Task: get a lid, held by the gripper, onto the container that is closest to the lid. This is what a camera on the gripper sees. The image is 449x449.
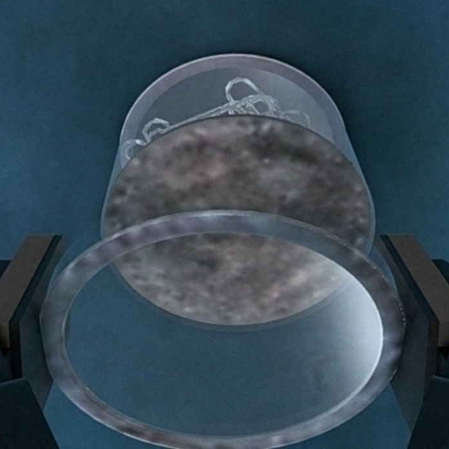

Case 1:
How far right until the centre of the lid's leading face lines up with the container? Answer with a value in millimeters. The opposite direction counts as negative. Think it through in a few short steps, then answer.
Leading end at [222, 320], container at [237, 229]
Gap along the axis ≈ 34.1 mm
Pushed straight on, it lands at [218, 199]
Its miss has a component of 17.9 px left
Scale that way ≈ 4.73 px/mm
Offset = 17.9 / 4.73 = 3.8 mm
Answer: 3.8
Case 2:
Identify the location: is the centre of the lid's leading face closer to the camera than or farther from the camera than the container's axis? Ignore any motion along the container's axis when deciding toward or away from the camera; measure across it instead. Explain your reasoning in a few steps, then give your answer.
Leading end at [222, 320], container at [237, 229]
Gap along the axis ≈ 34.1 mm
Pushed straight on, it lands at [218, 199]
Its miss has a component of 31.0 px closer to the camera
Scale that way ≈ 3.73 px/mm
Offset = 31.0 / 3.73 = 8.3 mm
Answer: closer
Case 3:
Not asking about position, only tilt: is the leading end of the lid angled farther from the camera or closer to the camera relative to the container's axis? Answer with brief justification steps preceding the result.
Leading end at [222, 320]
10 mm back along its center line: [222, 369]
If it were straight, that would be at [223, 366]
The difference has a component of 3.0 px farther from the camera
At about 4.26 px/mm, that's 3.0 / 4.26 = 0.7 mm
Its rear end leans asin(0.7 / 10) = 4° that way, so its leading end points closer to the camera
Answer: closer
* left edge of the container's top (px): [101, 235]
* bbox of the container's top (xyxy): [101, 112, 374, 327]
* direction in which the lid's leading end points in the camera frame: [0.00, -0.58, 0.81]
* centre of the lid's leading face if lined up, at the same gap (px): [245, 353]
